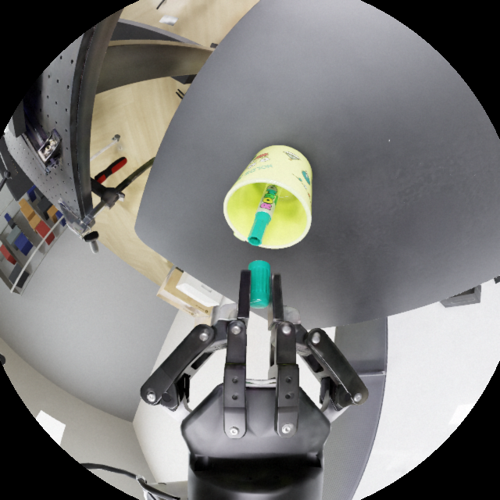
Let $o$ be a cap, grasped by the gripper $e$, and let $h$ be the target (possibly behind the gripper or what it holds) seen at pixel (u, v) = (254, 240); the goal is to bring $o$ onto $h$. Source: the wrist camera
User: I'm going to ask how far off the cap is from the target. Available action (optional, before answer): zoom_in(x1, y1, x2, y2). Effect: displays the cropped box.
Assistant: zoom_in(190, 230, 300, 340)
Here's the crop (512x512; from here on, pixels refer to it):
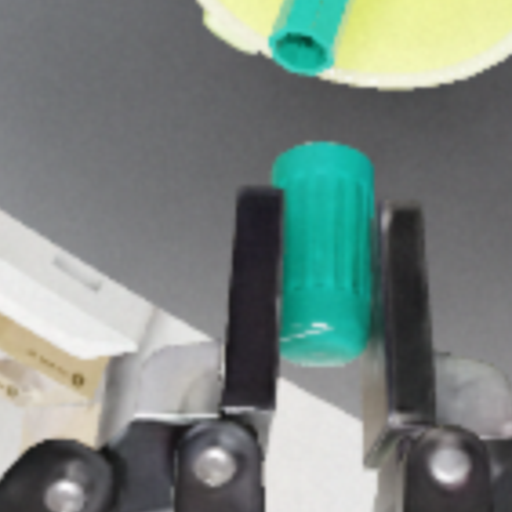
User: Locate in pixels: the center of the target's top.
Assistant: [301, 51]
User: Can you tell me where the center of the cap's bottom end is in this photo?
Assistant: [322, 172]
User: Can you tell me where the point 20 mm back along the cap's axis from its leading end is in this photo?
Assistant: [320, 277]
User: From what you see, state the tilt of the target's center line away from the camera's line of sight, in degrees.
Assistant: 50
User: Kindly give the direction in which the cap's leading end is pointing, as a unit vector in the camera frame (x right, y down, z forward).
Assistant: [0.04, -0.77, 0.63]
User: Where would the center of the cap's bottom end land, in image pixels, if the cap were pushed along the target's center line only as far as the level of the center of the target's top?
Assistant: [353, 71]
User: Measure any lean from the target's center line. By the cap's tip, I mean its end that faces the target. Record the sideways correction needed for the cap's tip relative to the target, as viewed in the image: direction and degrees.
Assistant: Right, 13°
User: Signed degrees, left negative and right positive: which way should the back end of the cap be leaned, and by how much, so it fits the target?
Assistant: -13°
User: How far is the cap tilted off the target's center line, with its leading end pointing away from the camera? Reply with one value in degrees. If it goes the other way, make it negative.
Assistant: 3
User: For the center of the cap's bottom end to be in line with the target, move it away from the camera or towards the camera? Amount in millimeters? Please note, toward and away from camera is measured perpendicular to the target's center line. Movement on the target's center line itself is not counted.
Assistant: 0 mm
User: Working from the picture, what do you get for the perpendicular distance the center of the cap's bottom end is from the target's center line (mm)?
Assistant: 10
